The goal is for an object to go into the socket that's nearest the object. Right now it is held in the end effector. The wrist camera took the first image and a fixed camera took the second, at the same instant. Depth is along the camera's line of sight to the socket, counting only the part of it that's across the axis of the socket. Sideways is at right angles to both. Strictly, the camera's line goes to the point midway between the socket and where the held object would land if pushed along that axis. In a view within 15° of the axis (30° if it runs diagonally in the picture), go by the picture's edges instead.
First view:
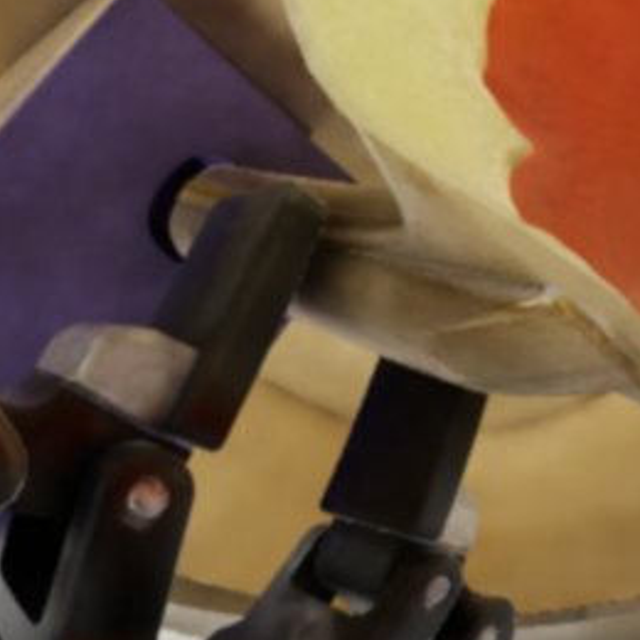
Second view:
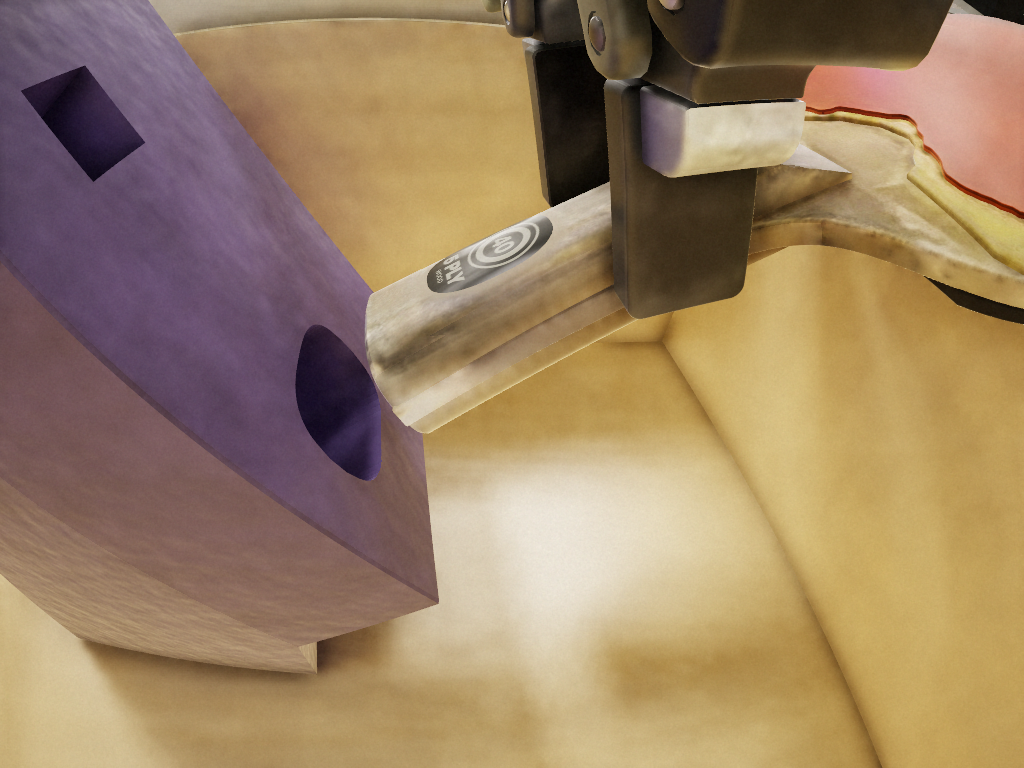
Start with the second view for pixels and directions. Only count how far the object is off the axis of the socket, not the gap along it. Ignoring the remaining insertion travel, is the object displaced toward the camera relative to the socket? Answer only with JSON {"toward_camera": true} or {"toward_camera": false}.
{"toward_camera": false}
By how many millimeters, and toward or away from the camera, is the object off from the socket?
1 mm away from the camera.
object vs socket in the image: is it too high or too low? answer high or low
high
